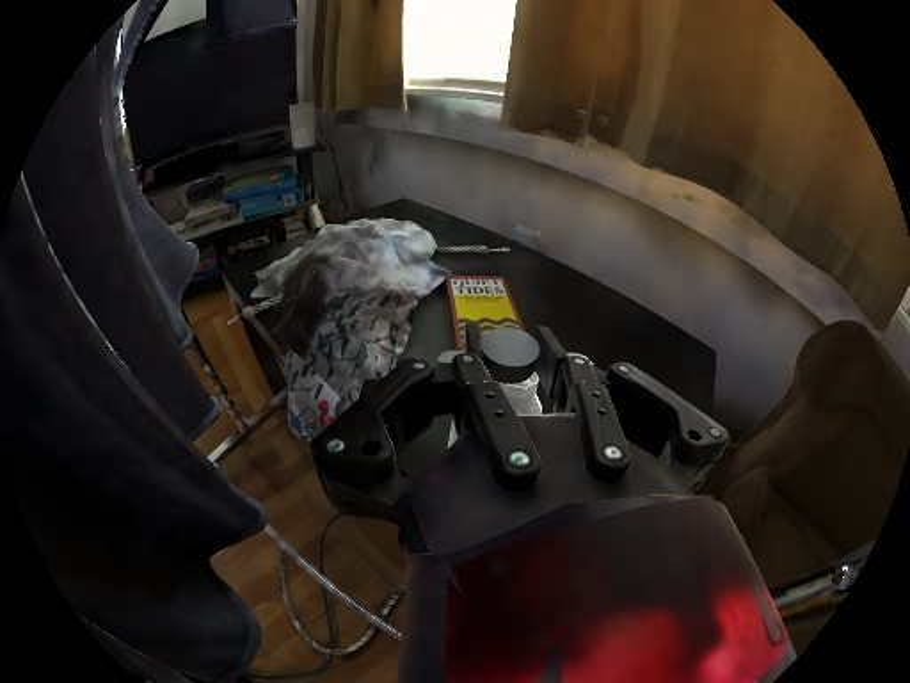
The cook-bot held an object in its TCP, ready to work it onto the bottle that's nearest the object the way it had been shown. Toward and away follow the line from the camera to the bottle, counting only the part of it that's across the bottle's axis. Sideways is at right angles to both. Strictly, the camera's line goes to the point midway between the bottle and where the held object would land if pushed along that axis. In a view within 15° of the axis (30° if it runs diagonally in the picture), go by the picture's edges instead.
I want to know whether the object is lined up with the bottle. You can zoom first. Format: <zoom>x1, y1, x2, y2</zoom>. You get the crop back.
<zoom>410, 290, 590, 470</zoom>
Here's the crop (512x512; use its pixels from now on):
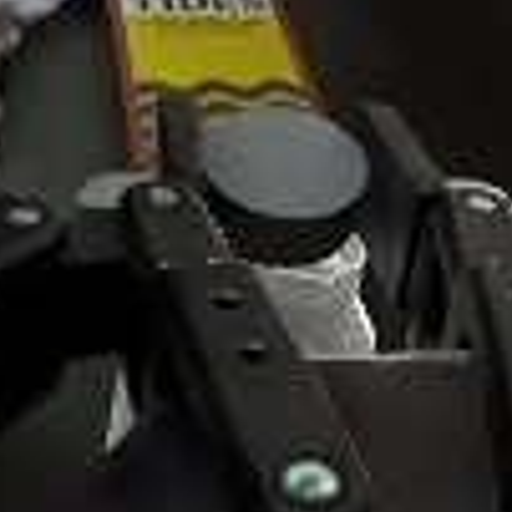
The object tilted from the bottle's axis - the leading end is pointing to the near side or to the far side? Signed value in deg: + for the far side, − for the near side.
-2.8
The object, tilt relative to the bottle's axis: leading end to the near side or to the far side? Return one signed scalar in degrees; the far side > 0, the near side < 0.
-2.8
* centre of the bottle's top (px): (307, 231)
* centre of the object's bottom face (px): (275, 208)
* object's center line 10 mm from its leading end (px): (283, 167)
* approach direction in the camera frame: [-0.09, 0.71, 0.69]
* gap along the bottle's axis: 4 mm
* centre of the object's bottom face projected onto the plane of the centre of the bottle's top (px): (270, 223)
